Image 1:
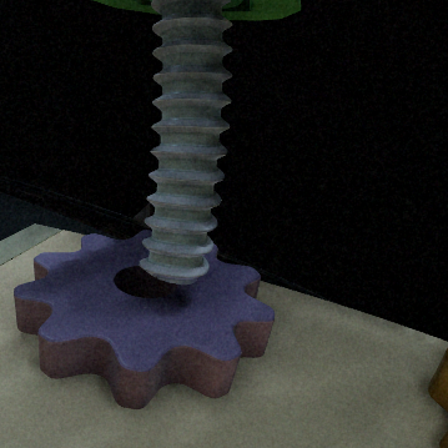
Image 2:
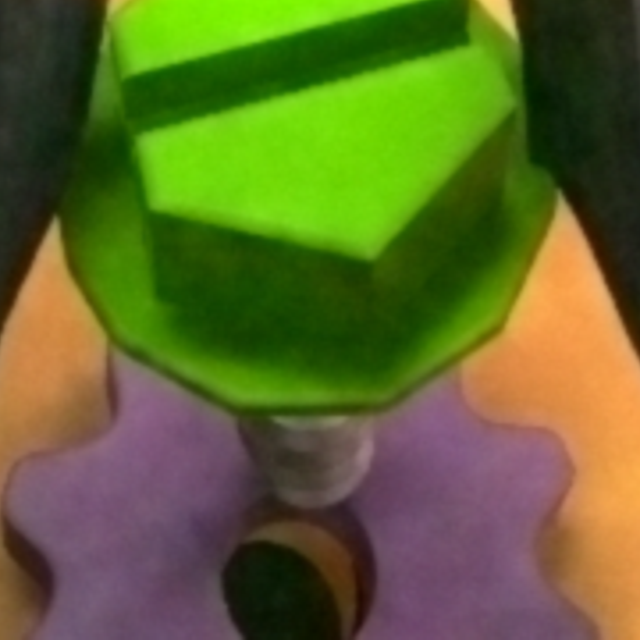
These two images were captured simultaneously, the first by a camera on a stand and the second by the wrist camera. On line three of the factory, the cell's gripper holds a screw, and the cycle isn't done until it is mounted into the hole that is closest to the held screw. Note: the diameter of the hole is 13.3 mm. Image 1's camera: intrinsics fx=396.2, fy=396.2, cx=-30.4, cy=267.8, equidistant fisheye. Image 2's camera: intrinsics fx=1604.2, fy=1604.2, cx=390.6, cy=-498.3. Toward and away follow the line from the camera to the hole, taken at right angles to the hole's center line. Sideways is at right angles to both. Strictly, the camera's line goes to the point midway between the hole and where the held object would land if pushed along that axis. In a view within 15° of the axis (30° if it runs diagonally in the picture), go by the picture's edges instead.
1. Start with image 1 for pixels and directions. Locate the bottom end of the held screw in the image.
[168, 273]

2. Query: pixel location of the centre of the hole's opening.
[146, 280]

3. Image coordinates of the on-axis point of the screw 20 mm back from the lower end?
[183, 161]

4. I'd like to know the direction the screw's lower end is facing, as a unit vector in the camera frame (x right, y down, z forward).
[0.05, 0.90, 0.44]

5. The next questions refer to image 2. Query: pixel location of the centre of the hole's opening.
[298, 571]

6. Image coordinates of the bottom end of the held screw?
[311, 440]

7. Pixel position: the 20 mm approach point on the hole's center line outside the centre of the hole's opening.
[322, 481]

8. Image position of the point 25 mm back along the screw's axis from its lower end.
[313, 308]

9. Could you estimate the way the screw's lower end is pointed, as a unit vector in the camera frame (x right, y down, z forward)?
[-0.04, 0.78, 0.63]

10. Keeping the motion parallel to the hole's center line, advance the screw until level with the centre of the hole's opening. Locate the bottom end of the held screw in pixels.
[305, 466]

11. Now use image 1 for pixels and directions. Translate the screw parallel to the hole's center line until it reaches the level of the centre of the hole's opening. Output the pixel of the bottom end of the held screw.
[165, 301]

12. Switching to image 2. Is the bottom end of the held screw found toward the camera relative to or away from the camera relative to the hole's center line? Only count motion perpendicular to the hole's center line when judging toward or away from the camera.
away

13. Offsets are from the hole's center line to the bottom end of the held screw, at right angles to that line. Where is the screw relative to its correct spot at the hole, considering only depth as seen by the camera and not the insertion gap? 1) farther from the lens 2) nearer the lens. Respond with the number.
1

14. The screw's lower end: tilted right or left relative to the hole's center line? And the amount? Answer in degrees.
5.1° right

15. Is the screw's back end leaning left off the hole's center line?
yes
